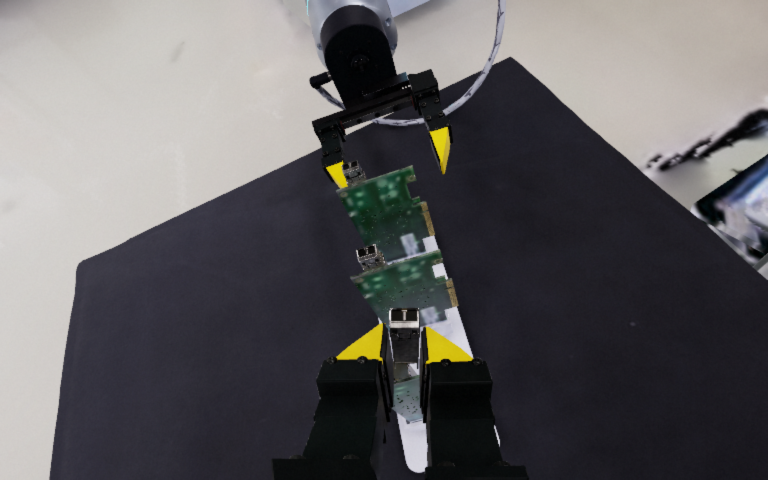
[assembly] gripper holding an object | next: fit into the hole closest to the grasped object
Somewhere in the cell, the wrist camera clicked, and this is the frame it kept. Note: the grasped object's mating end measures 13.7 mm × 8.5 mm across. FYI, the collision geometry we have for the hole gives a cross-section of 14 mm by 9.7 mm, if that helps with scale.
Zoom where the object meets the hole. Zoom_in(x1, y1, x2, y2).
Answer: zoom_in(360, 300, 460, 400)
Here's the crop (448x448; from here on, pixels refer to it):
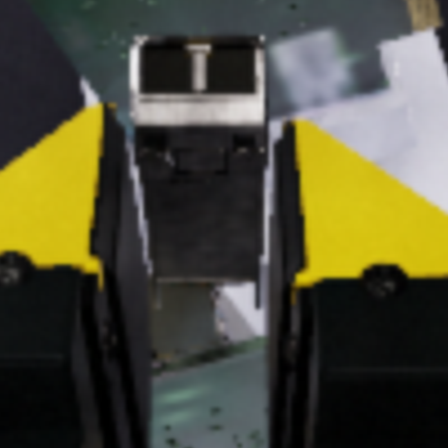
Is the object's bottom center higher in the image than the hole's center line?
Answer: yes
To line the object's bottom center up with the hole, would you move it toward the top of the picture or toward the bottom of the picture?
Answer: down
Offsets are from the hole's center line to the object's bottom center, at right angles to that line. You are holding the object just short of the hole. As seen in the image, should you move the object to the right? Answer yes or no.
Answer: No
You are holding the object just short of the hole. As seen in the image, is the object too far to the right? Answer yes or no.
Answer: Yes
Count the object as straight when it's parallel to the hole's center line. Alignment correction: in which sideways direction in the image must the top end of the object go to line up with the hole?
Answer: Left
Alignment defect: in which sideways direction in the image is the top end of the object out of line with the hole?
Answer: Right
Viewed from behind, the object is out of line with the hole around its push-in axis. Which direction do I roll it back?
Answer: Counterclockwise
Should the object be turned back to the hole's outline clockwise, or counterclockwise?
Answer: counterclockwise
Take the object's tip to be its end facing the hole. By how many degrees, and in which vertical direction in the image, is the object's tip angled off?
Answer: 5.0° down
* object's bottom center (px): (207, 279)
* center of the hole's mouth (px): (158, 316)
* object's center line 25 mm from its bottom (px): (204, 199)
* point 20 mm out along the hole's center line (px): (120, 274)
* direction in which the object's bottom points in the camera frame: [0.06, 0.61, 0.79]
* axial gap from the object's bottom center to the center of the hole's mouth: 3.7 mm
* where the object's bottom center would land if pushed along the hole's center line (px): (213, 286)
